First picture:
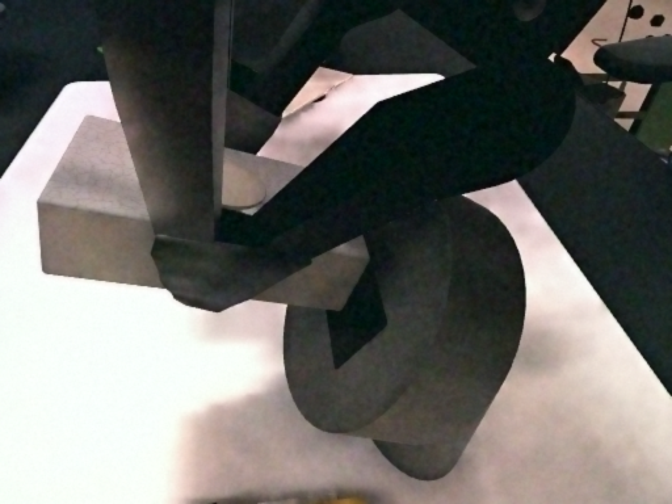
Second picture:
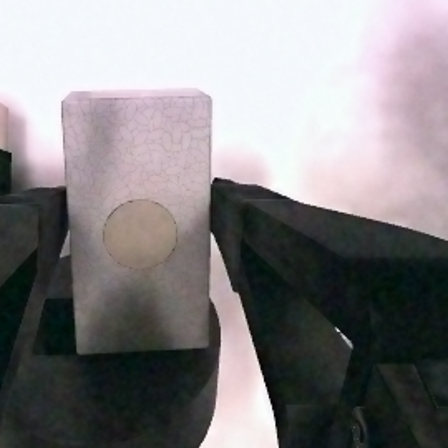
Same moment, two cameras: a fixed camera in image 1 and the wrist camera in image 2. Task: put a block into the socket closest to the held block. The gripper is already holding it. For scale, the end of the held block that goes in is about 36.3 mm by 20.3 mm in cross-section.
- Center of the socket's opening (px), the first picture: (348, 289)
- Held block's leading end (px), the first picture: (344, 240)
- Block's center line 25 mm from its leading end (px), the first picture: (257, 224)
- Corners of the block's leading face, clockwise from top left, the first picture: (346, 175), (372, 259), (342, 313), (324, 226)
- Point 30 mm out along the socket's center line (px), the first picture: (247, 255)
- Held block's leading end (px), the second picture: (141, 330)
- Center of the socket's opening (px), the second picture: (100, 323)
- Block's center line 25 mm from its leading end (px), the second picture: (139, 251)
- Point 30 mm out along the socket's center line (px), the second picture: (94, 244)
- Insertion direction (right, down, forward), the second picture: [0.01, 0.90, 0.45]
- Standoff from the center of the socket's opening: 2.9 mm
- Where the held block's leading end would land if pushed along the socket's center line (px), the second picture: (142, 337)
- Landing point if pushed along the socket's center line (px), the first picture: (352, 243)

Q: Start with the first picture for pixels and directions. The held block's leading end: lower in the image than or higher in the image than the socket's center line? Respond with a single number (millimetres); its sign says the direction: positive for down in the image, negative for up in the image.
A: -12.4

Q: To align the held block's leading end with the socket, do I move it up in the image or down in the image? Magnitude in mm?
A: 12.4 mm down

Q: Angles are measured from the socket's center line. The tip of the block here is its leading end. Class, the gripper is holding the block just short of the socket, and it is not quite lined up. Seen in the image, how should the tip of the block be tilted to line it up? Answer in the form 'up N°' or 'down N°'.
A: down 10.2°

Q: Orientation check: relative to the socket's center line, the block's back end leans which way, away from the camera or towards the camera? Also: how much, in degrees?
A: 8.2° away

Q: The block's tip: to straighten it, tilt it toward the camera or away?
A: Away, by 8.2°.

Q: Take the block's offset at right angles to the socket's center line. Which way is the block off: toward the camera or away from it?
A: Away from the camera, 6.3 mm.

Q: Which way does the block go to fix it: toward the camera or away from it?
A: Toward the camera, 6.3 mm.

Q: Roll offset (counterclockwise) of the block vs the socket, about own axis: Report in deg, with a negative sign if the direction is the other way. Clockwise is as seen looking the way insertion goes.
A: 2.3

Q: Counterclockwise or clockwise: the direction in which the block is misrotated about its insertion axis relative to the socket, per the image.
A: counterclockwise

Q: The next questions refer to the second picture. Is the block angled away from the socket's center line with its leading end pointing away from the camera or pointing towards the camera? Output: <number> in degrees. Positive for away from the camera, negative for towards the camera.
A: -13.0

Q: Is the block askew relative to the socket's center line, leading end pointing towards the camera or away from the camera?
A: Towards
